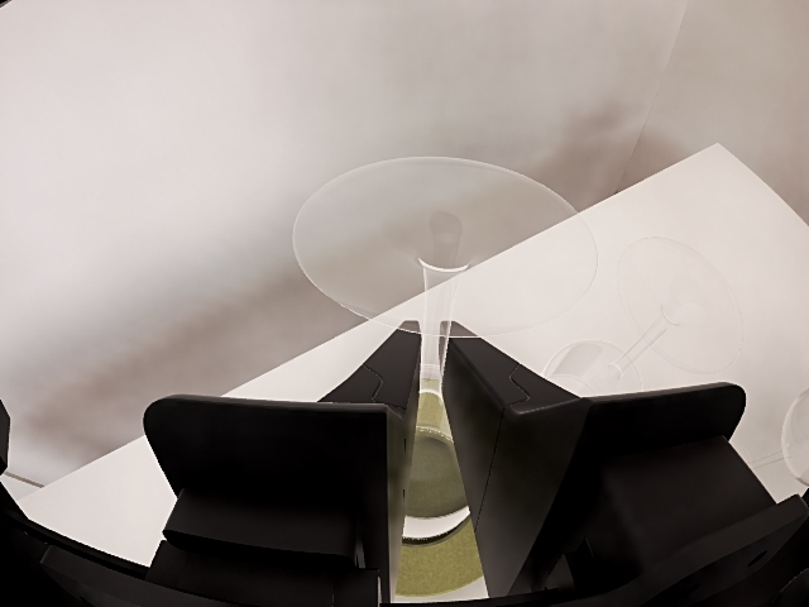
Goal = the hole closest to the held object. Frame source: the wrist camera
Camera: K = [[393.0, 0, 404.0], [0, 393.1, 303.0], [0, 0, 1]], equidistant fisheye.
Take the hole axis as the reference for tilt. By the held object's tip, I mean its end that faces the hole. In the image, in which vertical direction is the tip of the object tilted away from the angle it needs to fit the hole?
Down
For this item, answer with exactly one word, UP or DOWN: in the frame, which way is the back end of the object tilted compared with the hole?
UP
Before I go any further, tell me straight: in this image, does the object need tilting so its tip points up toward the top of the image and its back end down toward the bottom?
Yes
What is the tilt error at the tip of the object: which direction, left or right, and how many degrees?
Left, 2°
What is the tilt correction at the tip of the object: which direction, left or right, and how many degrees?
Right, 2°
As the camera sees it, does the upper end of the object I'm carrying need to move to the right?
No
